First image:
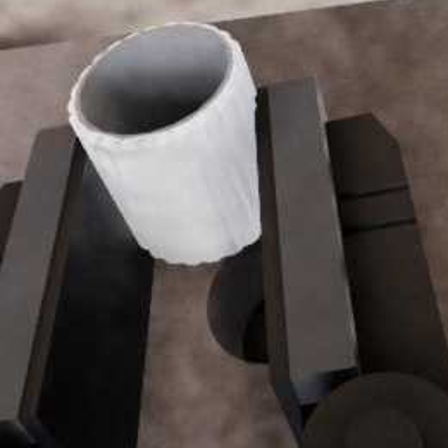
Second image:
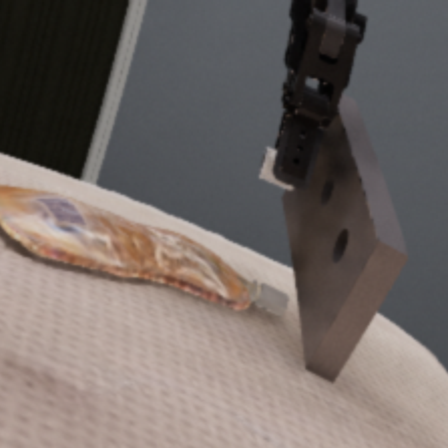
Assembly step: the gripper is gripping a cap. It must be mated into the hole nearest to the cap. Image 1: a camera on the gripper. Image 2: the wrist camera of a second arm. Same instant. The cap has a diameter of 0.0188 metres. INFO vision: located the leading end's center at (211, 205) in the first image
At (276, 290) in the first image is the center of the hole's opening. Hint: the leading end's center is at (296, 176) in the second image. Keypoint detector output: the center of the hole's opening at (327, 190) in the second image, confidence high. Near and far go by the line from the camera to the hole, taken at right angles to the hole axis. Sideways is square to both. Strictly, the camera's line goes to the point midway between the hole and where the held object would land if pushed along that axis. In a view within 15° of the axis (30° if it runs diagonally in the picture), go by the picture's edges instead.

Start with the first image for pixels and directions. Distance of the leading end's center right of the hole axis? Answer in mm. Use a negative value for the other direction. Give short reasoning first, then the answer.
Leading end at (211, 205), hole at (276, 290)
Gap along the axis ≈ 19.8 mm
Pushed straight in, it lands at (274, 289)
Its miss has a component of 0.8 px left
Scale that way ≈ 7.66 px/mm
Offset = 0.8 / 7.66 = 0.1 mm
Answer: -0.1
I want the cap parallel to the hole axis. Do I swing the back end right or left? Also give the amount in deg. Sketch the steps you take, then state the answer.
Leading end at (211, 205)
20 mm back along its center line: (154, 81)
If it were straight, that would be at (129, 95)
The difference has a component of 28.5 px right
At about 9.87 px/mm, that's 28.5 / 9.87 = 2.9 mm
Its back end leans asin(2.9 / 20) = 8° that way, so its leading end points left
Answer: 8° left
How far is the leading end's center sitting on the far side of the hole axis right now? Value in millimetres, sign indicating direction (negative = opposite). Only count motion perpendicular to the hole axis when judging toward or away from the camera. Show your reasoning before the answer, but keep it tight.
The first image: leading end at (211, 205), hole at (276, 290)
The second image: leading end at (296, 176), hole at (327, 190)
Let g be the gap along the axis, d the offset away from the first image's camera, and s the offset to the right in the first image
s ≈ -0.1 mm
In the first image it looks 12.3 mm out along the axis: 0.6 g + 0.8 d = 12.3
In the second image it looks 19.0 mm out along the axis: 0.96 g - 0.1 d + 0.25 s = 19.0
Solving: g = 19.9 mm, d = 0.5 mm
Answer: 0.5
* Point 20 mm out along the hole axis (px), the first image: (212, 205)
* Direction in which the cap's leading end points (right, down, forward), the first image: [0.26, 0.73, 0.64]
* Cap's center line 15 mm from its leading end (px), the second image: (272, 165)
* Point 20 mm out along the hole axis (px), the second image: (296, 175)
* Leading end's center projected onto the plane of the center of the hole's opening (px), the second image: (327, 191)
